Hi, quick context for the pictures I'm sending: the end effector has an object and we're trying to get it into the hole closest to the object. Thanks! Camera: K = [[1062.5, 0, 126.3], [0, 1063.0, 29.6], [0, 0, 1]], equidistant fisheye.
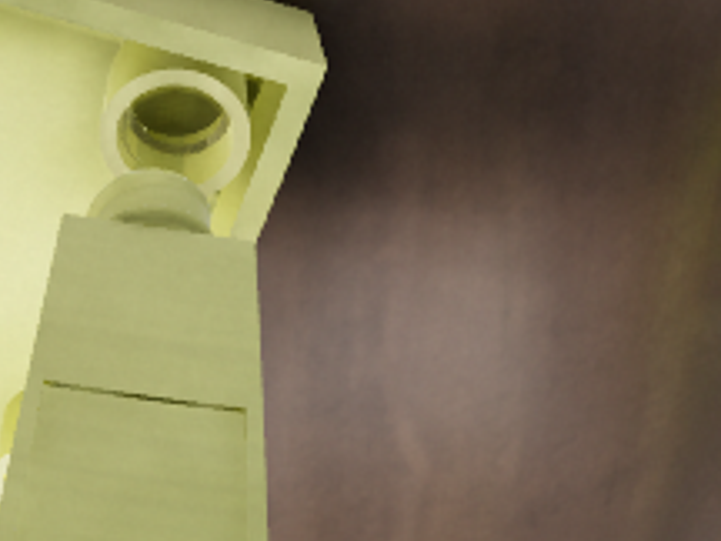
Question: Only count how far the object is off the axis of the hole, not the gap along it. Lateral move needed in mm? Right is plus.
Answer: 3.4 mm
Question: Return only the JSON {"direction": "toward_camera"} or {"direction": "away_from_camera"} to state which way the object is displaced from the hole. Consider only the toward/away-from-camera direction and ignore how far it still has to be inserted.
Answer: {"direction": "toward_camera"}
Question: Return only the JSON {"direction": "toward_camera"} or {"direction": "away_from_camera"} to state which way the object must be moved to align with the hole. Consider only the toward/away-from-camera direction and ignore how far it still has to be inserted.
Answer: {"direction": "away_from_camera"}
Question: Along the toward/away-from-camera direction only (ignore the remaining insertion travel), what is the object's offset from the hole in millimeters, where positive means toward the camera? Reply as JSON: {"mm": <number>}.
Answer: {"mm": 3.3}
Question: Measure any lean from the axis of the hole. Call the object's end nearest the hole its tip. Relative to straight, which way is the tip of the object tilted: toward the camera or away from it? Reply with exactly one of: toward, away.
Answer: toward
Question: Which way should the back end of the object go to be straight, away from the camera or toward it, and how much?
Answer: Toward the camera, 2 degrees.
